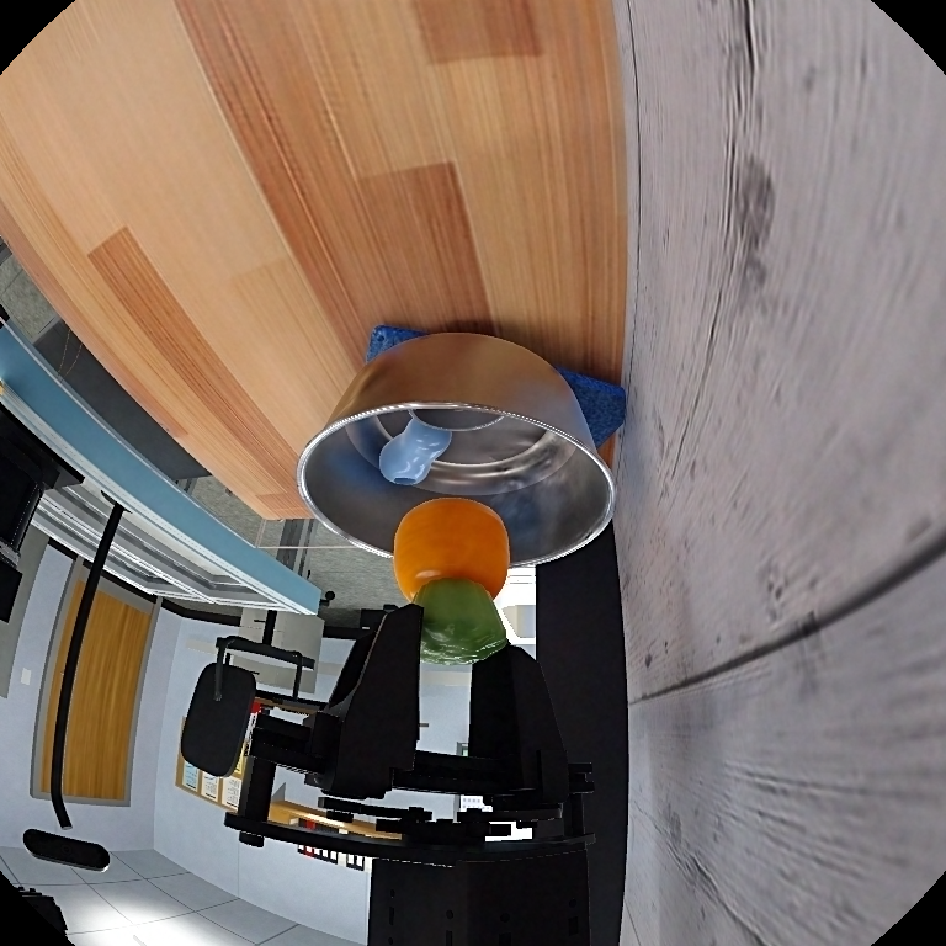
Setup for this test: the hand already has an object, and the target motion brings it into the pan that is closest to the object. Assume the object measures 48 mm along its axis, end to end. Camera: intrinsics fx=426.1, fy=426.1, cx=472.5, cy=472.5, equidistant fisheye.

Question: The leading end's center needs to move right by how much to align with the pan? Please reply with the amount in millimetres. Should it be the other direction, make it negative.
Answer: 0.4
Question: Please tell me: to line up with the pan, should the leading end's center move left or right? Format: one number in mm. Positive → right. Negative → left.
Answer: 0.4
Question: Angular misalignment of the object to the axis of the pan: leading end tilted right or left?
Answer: Left
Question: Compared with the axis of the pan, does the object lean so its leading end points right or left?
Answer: Left
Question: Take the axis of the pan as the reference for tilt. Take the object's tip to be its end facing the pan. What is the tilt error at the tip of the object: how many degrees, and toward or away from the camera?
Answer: 14.0° away from the camera
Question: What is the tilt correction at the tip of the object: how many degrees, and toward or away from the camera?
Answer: 14.0° toward the camera
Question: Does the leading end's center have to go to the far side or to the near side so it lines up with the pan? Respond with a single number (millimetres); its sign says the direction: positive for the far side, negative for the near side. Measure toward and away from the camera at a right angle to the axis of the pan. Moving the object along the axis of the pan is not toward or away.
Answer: -0.9
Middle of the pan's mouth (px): x=453, y=512
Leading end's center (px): x=451, y=528
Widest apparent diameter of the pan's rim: 307 px
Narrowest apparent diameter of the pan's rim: 155 px
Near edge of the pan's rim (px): x=461, y=410
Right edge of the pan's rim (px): x=601, y=521
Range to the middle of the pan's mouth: 15.3 cm
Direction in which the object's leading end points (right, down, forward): [-0.03, -0.68, 0.73]
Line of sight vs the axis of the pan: 62.3 degrees
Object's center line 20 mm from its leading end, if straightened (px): x=447, y=582
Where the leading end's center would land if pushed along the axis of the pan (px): x=452, y=513
